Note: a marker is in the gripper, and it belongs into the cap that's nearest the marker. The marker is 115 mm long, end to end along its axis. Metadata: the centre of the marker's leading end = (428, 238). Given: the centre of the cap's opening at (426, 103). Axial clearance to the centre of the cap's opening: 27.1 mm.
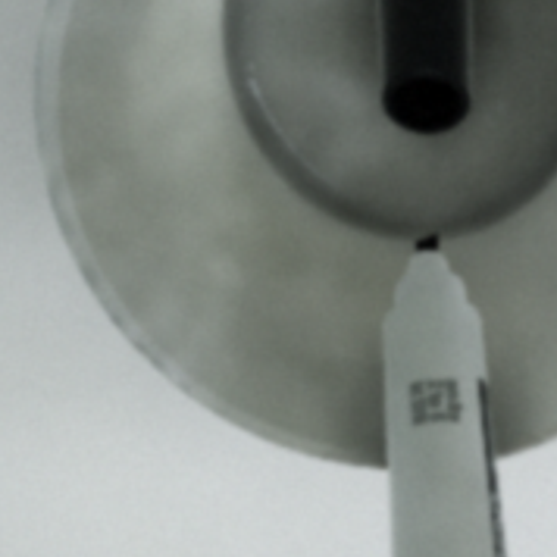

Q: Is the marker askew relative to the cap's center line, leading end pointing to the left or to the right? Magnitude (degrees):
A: left, 3°

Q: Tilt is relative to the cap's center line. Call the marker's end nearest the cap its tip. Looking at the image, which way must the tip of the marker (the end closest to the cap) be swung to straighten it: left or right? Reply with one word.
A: right

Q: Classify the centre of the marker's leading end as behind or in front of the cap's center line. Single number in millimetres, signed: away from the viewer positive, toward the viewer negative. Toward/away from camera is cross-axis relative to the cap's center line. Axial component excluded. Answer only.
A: +3.9

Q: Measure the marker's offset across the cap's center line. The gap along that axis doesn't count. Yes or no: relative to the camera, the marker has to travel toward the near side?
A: Yes

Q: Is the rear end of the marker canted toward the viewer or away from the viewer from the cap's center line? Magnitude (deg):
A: toward, 9°
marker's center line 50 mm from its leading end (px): (446, 486)
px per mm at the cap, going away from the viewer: 4.0
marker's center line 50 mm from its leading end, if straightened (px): (430, 504)
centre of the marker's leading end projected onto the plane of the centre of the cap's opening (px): (428, 118)
